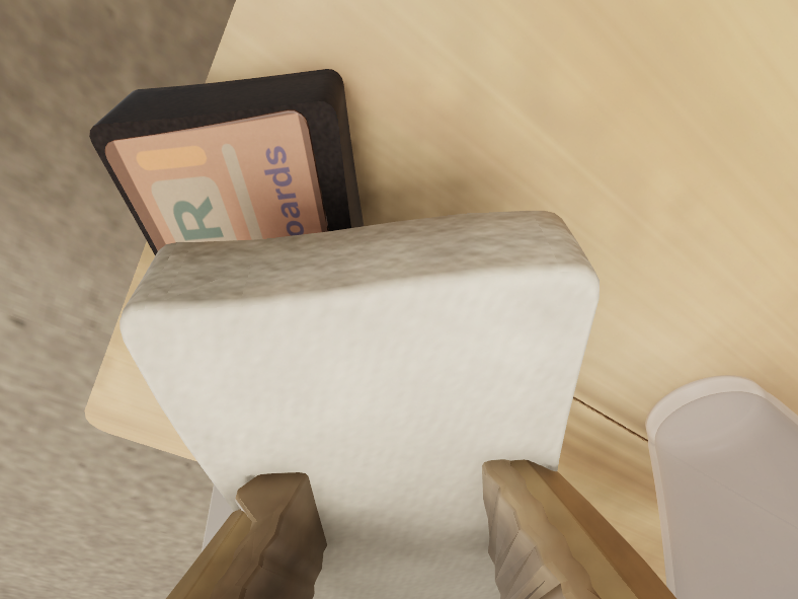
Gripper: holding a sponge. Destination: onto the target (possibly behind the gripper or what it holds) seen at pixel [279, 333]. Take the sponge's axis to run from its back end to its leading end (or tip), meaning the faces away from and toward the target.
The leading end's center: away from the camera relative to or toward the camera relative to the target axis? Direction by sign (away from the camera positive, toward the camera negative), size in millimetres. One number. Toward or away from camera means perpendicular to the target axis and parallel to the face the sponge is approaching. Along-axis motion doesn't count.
-8.7
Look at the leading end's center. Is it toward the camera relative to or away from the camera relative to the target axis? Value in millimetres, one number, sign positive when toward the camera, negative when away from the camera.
8.7
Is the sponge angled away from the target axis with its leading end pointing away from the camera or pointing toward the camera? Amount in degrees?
3° away
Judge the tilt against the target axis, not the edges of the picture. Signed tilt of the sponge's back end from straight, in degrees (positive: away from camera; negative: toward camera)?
-3°
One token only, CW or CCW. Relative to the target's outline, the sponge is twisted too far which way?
CCW
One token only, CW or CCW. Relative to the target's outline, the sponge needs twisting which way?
CW
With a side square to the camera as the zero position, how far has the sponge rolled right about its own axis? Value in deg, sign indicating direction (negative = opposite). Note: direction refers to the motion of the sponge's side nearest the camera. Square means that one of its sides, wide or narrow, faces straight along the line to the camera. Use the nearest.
-6
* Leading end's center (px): x=388, y=438
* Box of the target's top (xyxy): [112, 110, 378, 447]
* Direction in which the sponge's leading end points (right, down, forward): [-0.03, -0.68, 0.74]
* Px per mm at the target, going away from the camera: 2.3
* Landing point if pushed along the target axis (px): x=387, y=325
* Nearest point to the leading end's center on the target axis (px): x=253, y=446
